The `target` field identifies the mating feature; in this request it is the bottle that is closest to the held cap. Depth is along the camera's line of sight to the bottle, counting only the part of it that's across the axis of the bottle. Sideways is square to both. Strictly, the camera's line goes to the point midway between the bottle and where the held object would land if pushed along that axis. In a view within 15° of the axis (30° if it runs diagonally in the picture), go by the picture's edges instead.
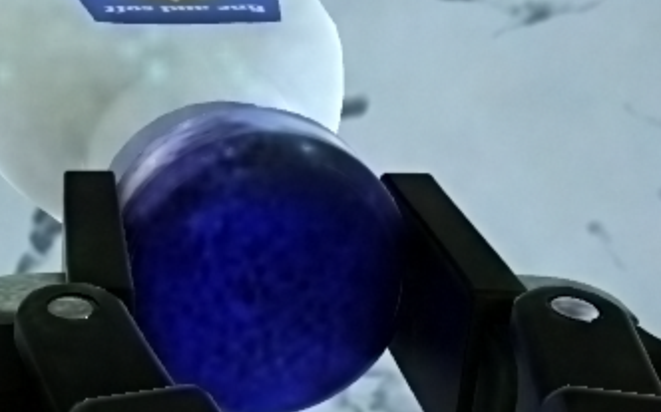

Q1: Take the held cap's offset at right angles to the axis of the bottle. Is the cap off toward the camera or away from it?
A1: toward

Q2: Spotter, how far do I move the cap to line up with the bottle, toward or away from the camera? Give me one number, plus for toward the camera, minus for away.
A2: -2.6 mm

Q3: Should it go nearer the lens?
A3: No

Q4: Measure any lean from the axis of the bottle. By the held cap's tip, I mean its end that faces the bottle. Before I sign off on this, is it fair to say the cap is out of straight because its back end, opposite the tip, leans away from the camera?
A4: No

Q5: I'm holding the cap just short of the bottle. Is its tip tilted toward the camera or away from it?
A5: Away from the camera.

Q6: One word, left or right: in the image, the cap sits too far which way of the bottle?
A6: right
